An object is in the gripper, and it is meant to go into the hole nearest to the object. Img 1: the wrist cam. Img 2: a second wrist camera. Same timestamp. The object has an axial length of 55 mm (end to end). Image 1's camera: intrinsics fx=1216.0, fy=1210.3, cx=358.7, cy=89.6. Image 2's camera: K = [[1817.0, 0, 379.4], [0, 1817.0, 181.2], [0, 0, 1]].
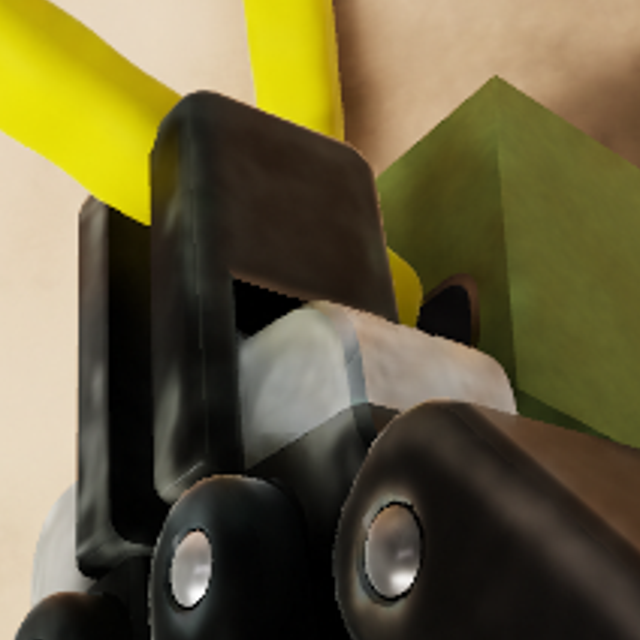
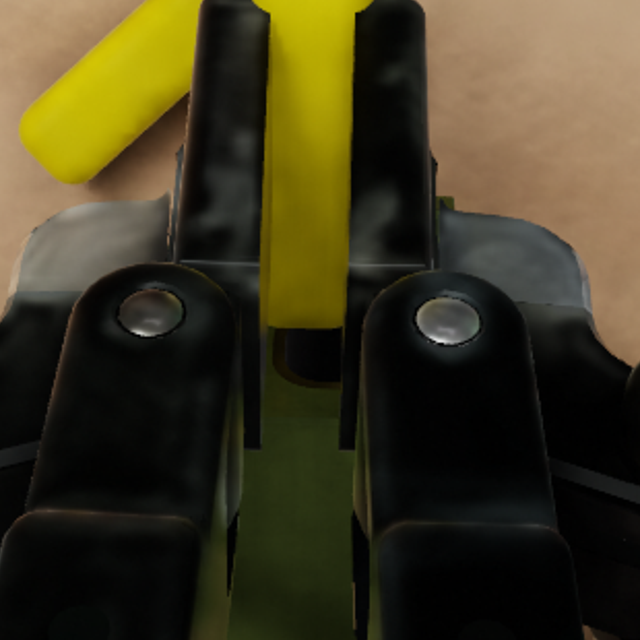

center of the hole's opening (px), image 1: (429, 345)
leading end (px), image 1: (397, 331)
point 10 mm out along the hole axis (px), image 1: (347, 302)
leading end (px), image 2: (304, 320)
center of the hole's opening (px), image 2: (348, 348)
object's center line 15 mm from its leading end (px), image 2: (308, 173)
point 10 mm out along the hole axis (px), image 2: (352, 258)
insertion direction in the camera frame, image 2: [-0.04, 0.87, 0.48]
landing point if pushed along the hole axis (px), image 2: (304, 323)
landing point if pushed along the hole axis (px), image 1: (400, 332)
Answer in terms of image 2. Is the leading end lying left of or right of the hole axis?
left
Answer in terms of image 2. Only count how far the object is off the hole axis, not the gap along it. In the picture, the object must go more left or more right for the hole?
More right
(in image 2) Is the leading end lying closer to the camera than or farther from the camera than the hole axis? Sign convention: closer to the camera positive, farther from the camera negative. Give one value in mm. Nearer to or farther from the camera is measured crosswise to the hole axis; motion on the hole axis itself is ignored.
-4.1
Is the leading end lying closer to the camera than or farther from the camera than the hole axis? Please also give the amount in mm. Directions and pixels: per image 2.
4.1 mm farther
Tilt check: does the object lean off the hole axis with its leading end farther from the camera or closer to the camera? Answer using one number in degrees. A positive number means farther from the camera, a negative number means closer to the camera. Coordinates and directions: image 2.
-10
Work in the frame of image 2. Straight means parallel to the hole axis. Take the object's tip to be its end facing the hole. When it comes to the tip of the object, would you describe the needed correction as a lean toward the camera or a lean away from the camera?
Away
